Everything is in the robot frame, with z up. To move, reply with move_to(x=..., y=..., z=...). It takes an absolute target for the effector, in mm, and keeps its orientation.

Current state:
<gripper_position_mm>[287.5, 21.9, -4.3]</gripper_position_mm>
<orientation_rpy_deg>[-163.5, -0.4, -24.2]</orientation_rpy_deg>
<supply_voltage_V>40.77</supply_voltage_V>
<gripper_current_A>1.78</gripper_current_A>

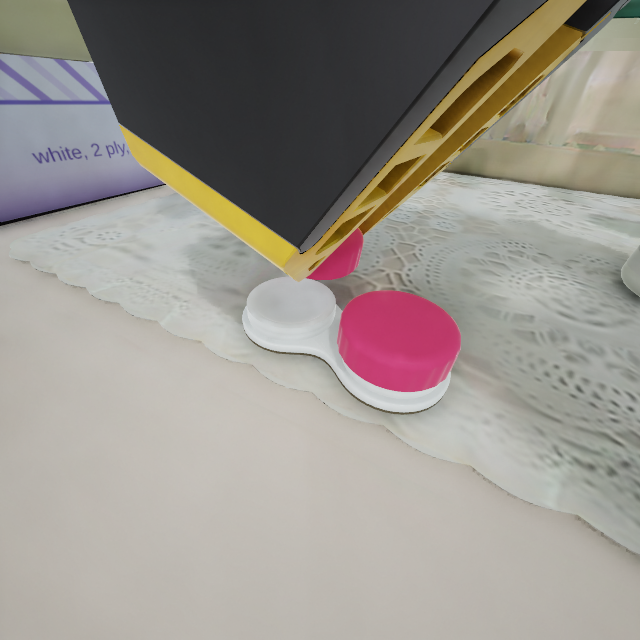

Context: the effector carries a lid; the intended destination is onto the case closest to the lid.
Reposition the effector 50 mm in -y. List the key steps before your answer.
Now at [287.5, 21.9, -4.3]
Move by [0.0, -50.0, 0.0]
x: 287.5 + 0.0 = 287.5
y: 21.9 - 50.0 = -28.1
z: -4.3 + 0.0 = -4.3
So: move_to(x=287.5, y=-28.1, z=-4.3)
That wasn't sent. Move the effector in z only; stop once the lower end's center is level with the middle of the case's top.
move_to(x=287.5, y=21.9, z=-12.9)
